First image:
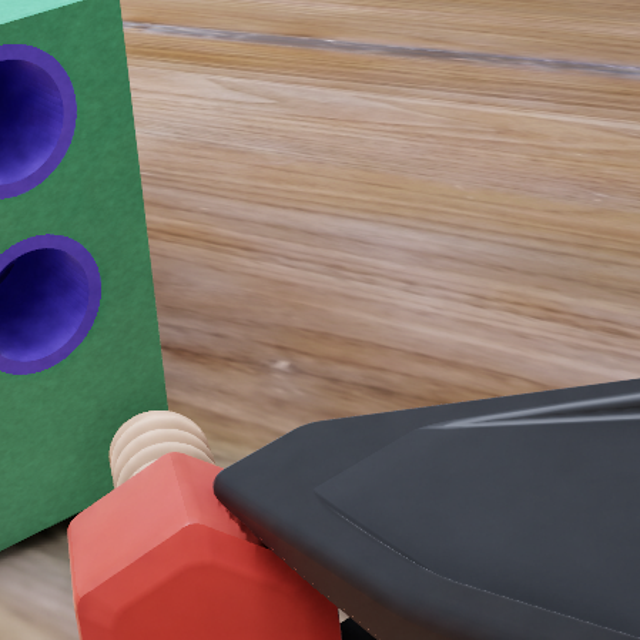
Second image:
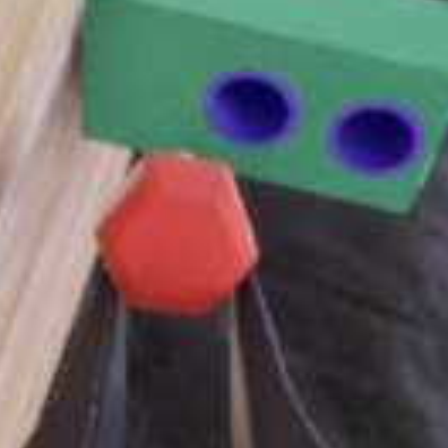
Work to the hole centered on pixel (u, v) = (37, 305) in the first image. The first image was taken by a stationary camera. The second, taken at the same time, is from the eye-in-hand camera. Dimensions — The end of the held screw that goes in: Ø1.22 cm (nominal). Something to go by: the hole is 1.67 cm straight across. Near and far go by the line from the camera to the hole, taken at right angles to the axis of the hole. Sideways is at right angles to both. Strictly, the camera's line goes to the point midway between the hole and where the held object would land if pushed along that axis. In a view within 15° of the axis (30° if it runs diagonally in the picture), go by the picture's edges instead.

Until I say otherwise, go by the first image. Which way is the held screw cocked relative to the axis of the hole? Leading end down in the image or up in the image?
up

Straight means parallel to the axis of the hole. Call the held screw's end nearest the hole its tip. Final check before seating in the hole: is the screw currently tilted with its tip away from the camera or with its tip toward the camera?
It is tilted with its tip 23° away from the camera.

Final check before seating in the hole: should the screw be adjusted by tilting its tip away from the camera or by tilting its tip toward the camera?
It should be adjusted by tilting its tip 23° toward the camera.

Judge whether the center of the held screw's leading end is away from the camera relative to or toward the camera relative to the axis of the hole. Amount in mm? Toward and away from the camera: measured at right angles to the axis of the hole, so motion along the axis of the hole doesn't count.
away, 11.1 mm

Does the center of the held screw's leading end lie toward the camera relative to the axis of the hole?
no
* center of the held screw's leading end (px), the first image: (158, 452)
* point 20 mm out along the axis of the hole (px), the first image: (118, 375)
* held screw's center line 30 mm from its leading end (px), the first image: (204, 623)
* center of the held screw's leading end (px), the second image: (174, 179)
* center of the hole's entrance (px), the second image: (250, 110)
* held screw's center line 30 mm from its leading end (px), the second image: (176, 239)
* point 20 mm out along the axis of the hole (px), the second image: (234, 174)
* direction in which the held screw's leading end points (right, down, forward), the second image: [-0.08, -0.39, 0.92]
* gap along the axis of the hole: 22.2 mm
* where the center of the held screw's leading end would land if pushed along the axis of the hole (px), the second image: (196, 109)
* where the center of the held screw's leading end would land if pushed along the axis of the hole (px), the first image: (65, 366)

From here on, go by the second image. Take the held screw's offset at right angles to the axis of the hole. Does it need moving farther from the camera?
No.
